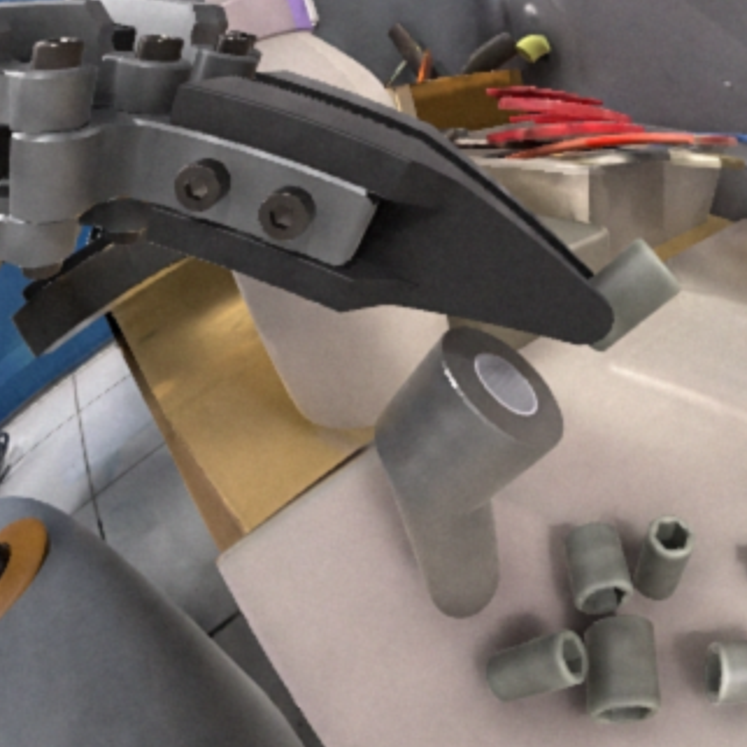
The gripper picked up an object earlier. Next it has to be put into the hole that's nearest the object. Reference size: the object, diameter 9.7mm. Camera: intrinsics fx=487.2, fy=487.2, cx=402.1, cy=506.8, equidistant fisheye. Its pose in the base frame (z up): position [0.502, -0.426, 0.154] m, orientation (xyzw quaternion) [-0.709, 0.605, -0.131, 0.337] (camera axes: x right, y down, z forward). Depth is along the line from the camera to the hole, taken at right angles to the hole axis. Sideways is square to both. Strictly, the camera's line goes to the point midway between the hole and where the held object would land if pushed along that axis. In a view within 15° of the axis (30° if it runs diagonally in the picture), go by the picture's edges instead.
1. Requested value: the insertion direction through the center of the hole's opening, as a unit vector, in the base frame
[-0.07, 0.69, -0.72]
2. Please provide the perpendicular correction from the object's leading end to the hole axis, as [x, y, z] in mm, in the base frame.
[-0.1, 1.7, 1.6]
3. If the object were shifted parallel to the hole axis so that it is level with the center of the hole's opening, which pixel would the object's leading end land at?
(517, 390)
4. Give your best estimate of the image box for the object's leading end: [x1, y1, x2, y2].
[558, 304, 601, 354]
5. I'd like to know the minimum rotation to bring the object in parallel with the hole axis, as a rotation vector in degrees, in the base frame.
[-5, -1, -1]
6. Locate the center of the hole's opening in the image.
(506, 382)
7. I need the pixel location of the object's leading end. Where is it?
(580, 329)
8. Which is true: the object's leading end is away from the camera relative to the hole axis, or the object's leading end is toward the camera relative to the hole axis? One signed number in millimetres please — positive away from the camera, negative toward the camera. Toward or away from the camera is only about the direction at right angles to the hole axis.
1.0
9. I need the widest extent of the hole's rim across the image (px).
74 px
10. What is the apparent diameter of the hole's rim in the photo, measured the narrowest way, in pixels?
32 px
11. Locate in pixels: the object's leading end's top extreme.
(559, 305)
